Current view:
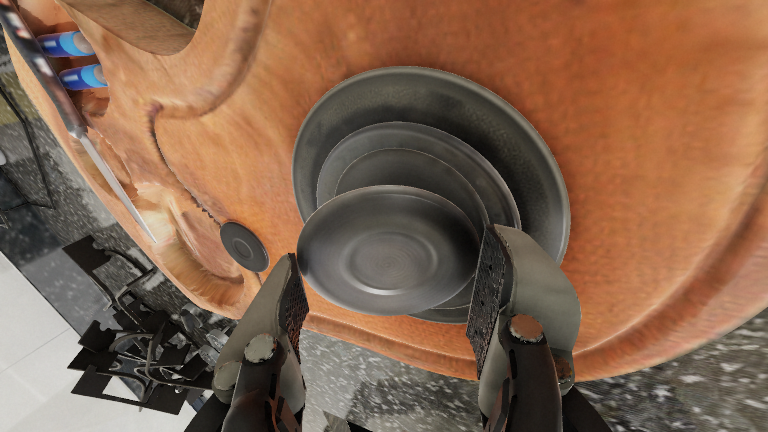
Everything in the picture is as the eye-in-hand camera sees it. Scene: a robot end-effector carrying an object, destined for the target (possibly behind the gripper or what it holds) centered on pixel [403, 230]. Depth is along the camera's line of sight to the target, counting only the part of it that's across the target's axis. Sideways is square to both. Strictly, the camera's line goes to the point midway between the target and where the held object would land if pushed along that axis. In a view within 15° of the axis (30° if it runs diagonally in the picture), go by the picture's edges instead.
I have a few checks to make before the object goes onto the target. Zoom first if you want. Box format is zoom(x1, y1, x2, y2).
zoom(220, 62, 590, 432)
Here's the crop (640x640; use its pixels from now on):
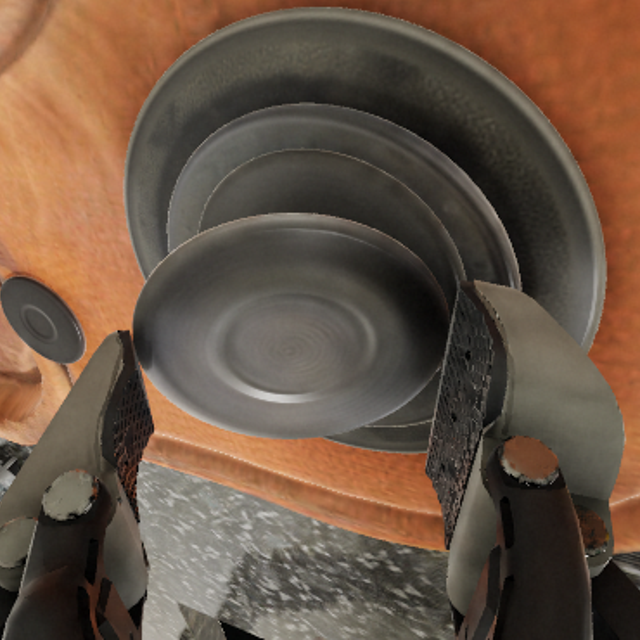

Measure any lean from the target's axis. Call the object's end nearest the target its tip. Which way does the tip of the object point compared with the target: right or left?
Left

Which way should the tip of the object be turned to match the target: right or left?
Right

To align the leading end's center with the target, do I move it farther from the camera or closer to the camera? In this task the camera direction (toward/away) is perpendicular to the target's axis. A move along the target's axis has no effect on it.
Closer

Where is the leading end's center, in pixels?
(290, 341)

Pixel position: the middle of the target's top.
(316, 291)

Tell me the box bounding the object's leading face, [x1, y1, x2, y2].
[133, 211, 447, 431]

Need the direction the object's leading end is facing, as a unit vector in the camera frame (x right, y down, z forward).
[0.00, -0.63, 0.78]

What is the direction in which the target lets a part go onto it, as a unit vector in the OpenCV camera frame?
[0.42, -0.50, 0.75]

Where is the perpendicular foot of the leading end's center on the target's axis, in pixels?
(290, 328)

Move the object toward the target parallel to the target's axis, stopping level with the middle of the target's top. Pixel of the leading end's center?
(316, 303)
